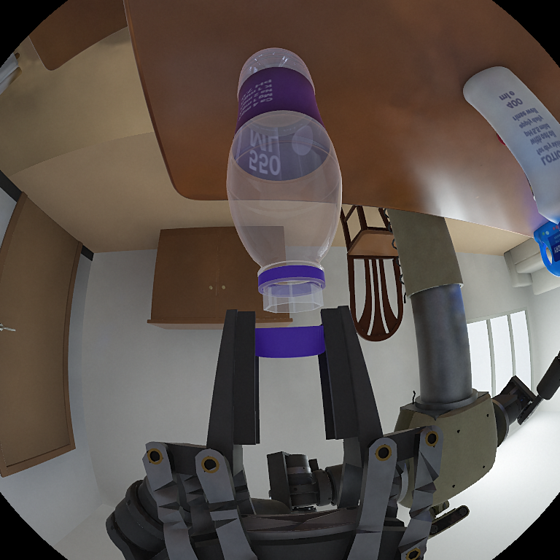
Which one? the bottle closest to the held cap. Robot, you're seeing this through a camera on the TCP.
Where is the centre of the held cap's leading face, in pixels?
(288, 327)
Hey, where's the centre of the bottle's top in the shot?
(293, 308)
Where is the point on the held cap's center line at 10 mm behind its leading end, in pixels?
(289, 349)
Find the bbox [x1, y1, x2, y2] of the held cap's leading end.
[251, 325, 325, 328]
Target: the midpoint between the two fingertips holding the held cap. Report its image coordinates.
(287, 323)
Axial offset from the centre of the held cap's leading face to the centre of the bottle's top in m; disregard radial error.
0.0088 m
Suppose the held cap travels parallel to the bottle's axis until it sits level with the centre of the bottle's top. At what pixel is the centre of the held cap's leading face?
(287, 307)
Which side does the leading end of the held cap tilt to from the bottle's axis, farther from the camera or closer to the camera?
Closer
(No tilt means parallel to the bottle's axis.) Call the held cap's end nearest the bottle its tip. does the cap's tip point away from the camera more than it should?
no
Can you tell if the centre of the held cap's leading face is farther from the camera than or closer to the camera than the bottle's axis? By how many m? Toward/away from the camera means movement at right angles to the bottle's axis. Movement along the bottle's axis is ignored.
Unclear from this view: somewhere between 0.0030 m closer and 0.0080 m farther. I'd look again from closer, or from another side.
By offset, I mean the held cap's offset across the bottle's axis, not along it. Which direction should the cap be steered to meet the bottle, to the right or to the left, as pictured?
It should be steered to the right.
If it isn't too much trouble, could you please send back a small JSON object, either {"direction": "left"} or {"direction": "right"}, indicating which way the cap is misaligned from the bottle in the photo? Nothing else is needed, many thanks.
{"direction": "left"}
